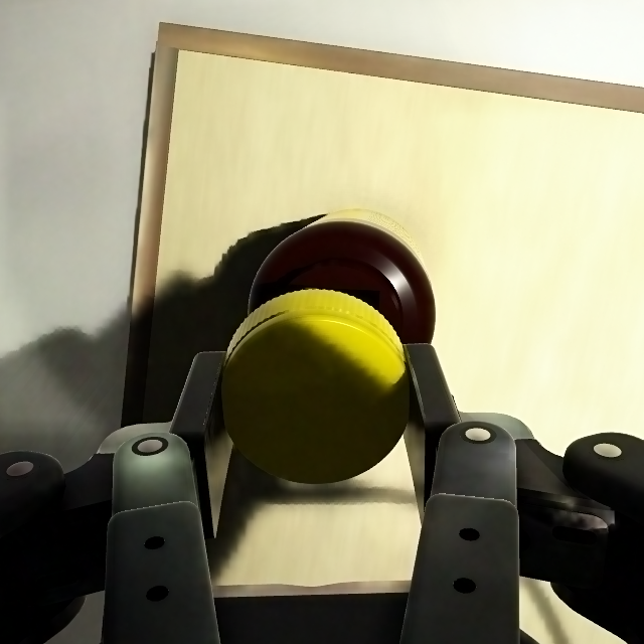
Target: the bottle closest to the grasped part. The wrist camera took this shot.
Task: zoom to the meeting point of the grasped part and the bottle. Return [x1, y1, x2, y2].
[150, 170, 530, 550]
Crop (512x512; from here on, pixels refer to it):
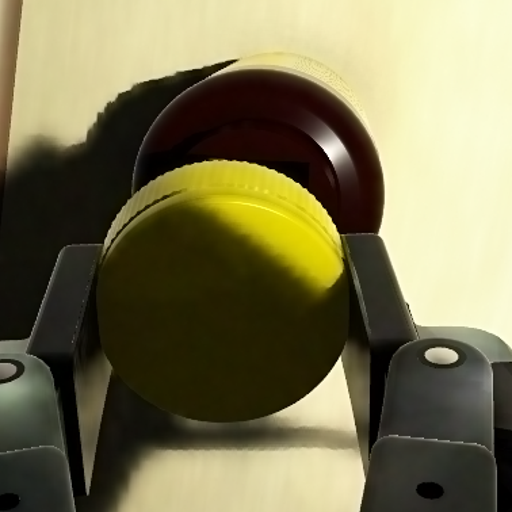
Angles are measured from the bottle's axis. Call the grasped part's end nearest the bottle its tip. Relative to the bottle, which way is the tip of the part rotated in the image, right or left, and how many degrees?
Left, 6 degrees
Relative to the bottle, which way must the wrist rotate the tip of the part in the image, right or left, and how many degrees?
Right, 6 degrees
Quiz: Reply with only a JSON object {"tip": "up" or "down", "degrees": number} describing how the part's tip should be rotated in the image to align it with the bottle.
{"tip": "down", "degrees": 12}
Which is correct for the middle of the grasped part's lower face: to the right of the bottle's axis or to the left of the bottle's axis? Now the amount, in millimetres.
left, 3 mm
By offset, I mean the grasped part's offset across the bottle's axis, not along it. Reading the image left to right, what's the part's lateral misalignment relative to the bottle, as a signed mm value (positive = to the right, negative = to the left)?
-3 mm
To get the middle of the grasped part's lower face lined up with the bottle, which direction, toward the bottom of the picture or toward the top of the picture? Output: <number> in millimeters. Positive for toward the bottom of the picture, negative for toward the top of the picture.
-6
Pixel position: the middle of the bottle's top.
[248, 217]
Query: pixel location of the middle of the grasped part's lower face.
[223, 274]
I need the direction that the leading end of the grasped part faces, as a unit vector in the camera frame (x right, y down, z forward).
[-0.01, -0.38, 0.92]
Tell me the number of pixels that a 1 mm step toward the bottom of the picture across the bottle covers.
5.5
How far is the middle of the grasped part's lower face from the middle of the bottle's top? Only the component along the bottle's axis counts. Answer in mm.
Unclear from nearly end-on: probably 2 to 21 mm. A side view would help.
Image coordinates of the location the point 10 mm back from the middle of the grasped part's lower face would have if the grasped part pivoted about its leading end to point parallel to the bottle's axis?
[216, 290]
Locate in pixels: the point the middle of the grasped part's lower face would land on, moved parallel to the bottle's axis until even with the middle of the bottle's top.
[233, 249]
